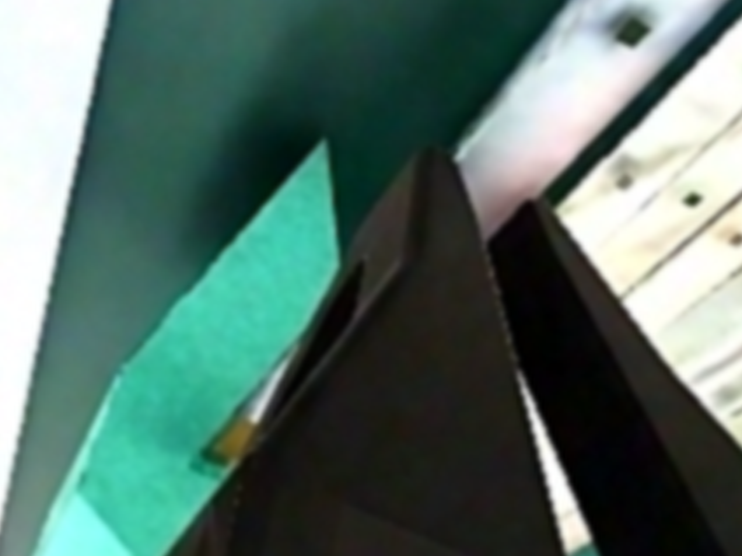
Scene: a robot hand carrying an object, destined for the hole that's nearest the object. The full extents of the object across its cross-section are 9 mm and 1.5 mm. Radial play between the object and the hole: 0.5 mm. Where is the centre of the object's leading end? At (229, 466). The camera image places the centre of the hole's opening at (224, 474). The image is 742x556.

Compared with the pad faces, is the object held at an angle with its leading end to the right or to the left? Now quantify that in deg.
0°
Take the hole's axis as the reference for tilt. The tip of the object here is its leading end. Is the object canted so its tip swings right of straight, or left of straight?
Left
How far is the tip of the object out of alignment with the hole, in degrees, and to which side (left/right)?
6 degrees, left
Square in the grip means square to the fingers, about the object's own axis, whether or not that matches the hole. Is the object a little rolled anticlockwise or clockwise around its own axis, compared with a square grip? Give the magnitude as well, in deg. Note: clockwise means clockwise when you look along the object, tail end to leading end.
Anticlockwise, 1°
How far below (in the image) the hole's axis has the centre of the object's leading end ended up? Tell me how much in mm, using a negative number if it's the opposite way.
-0.3
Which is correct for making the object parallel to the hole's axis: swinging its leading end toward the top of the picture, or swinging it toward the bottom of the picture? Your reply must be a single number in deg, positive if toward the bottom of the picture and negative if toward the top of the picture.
-1
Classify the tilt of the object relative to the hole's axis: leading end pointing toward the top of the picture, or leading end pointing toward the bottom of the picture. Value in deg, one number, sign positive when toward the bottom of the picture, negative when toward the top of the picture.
1
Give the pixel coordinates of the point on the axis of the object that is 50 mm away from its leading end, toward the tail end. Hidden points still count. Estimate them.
(403, 276)
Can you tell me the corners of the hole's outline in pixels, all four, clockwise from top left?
(193, 453), (261, 480), (256, 496), (188, 469)
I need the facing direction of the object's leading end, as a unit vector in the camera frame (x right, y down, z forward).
[-0.39, 0.56, 0.73]
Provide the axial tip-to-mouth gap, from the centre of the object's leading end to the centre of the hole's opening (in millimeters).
2.2 mm
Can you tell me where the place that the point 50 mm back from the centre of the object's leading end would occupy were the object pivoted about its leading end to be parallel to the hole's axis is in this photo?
(361, 275)
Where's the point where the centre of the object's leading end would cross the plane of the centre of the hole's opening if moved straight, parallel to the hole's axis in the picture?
(224, 472)
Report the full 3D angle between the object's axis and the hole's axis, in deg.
6°
